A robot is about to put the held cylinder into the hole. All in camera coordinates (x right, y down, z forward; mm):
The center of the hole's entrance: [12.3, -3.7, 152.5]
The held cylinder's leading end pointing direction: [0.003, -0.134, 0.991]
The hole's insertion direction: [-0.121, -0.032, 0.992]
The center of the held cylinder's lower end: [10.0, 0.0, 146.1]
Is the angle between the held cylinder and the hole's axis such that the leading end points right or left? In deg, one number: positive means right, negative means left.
7
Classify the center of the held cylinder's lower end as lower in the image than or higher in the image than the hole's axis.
lower
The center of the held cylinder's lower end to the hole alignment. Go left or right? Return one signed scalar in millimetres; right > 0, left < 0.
3.0
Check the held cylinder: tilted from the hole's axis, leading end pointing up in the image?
yes
